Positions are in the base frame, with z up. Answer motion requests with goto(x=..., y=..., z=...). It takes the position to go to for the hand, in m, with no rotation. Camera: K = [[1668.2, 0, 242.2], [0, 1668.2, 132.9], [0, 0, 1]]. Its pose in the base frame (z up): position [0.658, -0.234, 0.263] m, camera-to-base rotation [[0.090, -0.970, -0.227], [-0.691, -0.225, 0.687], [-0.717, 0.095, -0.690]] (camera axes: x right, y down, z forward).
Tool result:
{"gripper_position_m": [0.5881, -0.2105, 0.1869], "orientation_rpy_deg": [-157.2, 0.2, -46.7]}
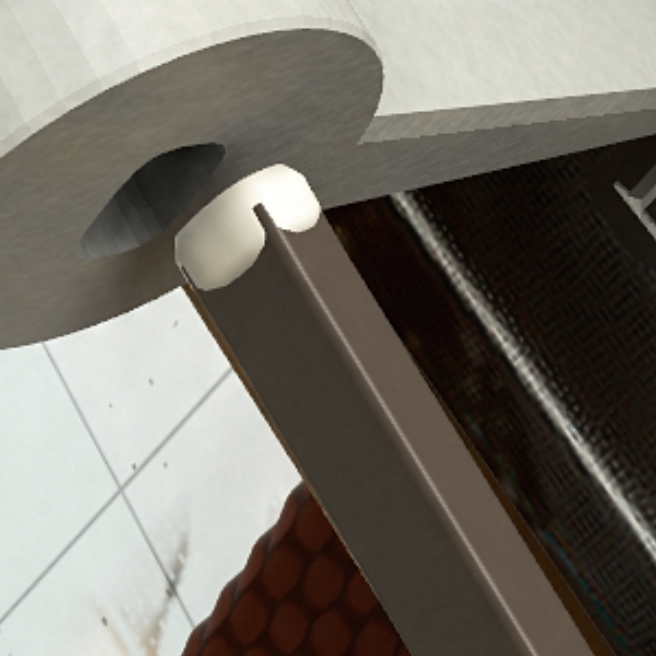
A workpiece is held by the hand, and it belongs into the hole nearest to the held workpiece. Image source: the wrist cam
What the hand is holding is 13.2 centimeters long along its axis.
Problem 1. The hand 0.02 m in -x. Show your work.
Now at [0.5881, -0.2105, 0.1869]
Move by [-0.0200, 0.0000, 0.0000]
x: 0.5881 - 0.0200 = 0.5681
y: -0.2105 + 0.0000 = -0.2105
z: 0.1869 + 0.0000 = 0.1869
So: goto(x=0.5681, y=-0.2105, z=0.1869)
